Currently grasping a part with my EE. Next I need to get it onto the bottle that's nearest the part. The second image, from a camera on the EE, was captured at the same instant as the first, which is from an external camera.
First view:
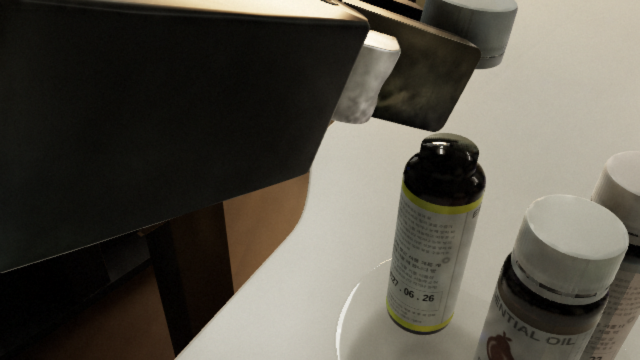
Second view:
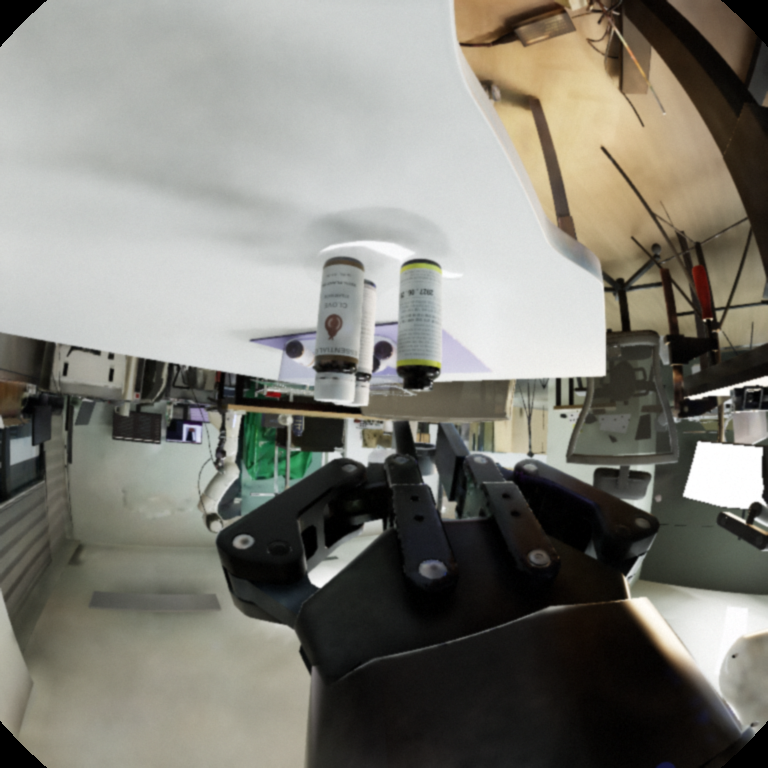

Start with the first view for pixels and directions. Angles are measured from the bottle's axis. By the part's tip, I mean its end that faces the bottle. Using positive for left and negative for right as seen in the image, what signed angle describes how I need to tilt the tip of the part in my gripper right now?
-5.0°
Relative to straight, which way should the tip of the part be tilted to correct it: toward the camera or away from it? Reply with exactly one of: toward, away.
away
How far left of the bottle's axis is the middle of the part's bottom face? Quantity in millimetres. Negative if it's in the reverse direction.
2.5
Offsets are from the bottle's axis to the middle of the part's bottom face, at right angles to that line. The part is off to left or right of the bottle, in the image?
Left
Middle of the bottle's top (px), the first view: (449,148)
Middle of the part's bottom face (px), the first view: (458,51)
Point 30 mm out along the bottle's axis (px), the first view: (469,47)
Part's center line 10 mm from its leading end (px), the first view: (469,11)
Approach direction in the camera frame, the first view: [-0.02, 0.79, 0.61]
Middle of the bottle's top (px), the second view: (417,389)
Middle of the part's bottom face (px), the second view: (418,445)
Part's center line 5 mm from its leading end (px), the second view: (418,454)
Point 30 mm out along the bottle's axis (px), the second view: (415,447)
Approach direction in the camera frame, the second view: [0.05, -0.99, 0.11]
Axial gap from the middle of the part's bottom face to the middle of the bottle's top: 28.7 mm
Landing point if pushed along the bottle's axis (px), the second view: (421,389)
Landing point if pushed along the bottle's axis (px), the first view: (440,147)
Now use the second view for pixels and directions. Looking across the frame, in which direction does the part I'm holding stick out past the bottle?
To the right.
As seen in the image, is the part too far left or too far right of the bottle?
Too far right
